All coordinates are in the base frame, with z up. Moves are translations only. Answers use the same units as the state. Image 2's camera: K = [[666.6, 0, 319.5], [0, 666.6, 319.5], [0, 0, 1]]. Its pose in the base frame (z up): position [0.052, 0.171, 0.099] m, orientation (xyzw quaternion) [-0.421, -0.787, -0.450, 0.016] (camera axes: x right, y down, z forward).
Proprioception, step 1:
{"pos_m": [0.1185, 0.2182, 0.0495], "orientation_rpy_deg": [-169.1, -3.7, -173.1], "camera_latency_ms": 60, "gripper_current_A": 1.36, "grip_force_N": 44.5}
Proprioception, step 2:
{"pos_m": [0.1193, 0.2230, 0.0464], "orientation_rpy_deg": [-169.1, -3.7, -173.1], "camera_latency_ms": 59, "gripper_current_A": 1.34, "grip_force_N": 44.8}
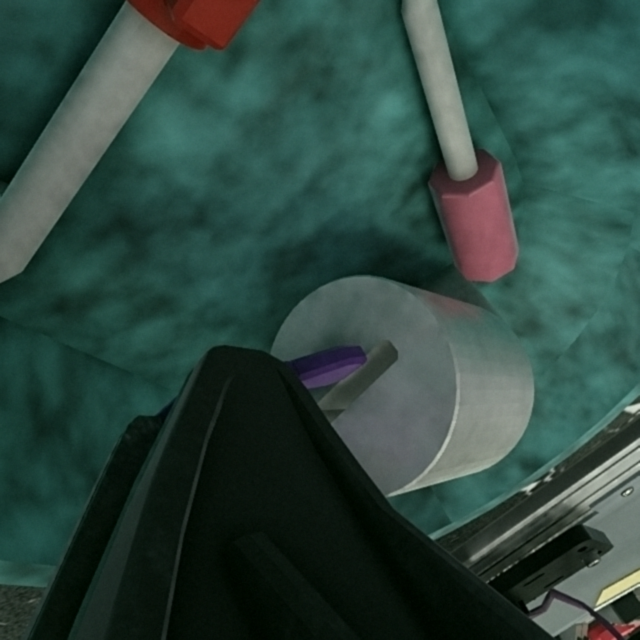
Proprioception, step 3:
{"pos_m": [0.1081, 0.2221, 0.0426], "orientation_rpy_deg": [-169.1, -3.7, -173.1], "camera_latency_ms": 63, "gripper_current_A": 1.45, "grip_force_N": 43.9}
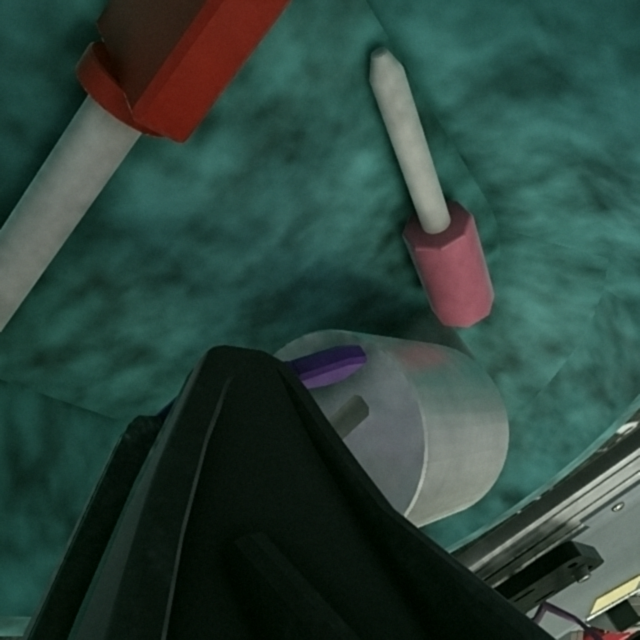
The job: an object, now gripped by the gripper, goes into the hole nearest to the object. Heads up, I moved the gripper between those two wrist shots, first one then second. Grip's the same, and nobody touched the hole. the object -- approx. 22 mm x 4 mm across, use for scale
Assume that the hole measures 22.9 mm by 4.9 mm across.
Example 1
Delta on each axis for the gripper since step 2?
[-0.0112, -0.0009, -0.0038]
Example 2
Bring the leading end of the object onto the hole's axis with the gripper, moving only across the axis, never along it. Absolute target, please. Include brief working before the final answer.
Now at [0.1081, 0.2221, 0.0426]
Move by [0.0085, 0.0015, 0.0069]
x: 0.1081 + 0.0085 = 0.1166
y: 0.2221 + 0.0015 = 0.2236
z: 0.0426 + 0.0069 = 0.0495
Answer: [0.1166, 0.2236, 0.0495]
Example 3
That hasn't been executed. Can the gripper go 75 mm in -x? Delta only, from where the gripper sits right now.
[-0.0750, 0.0000, 0.0000]
